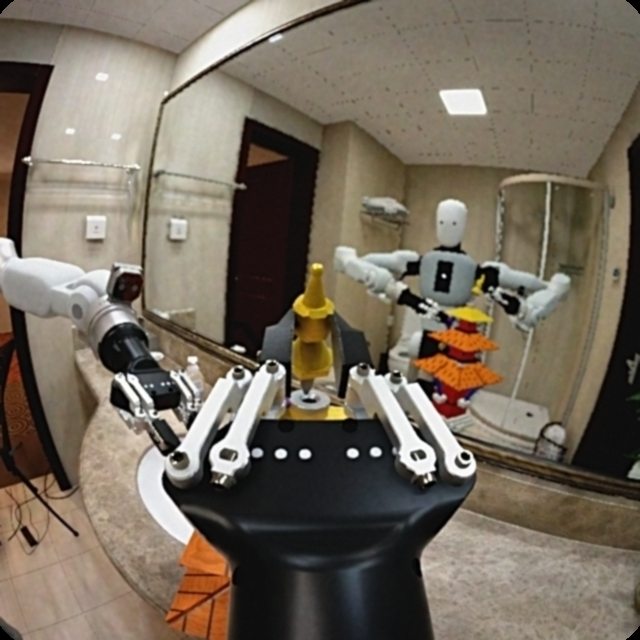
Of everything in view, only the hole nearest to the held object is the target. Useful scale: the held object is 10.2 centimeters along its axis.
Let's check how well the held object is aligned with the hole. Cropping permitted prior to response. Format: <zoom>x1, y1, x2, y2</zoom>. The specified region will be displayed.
<zoom>250, 310, 350, 410</zoom>
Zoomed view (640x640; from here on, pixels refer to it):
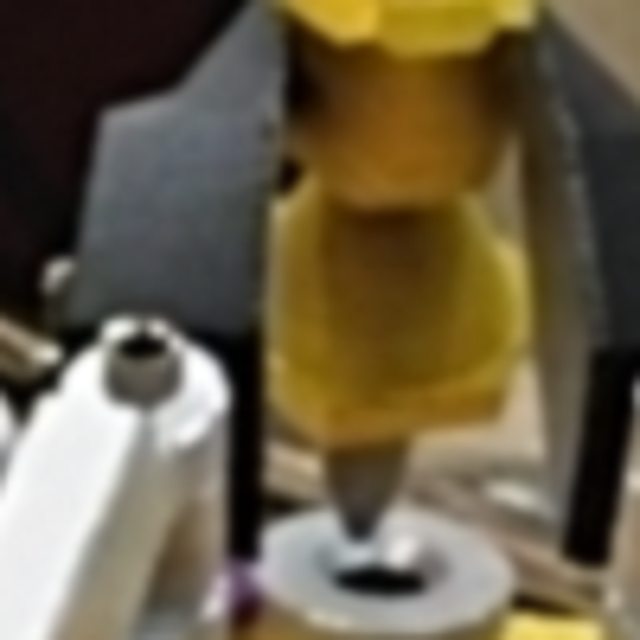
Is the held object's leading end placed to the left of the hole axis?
yes
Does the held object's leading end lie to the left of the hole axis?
yes
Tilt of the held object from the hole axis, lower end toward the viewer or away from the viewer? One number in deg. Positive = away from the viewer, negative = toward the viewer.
24
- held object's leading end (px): [358, 532]
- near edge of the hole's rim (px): [379, 595]
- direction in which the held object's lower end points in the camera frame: [-0.09, 0.79, 0.61]
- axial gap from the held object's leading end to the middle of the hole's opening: 3.8 mm
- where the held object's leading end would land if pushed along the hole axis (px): [356, 562]
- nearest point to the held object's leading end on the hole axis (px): [384, 535]
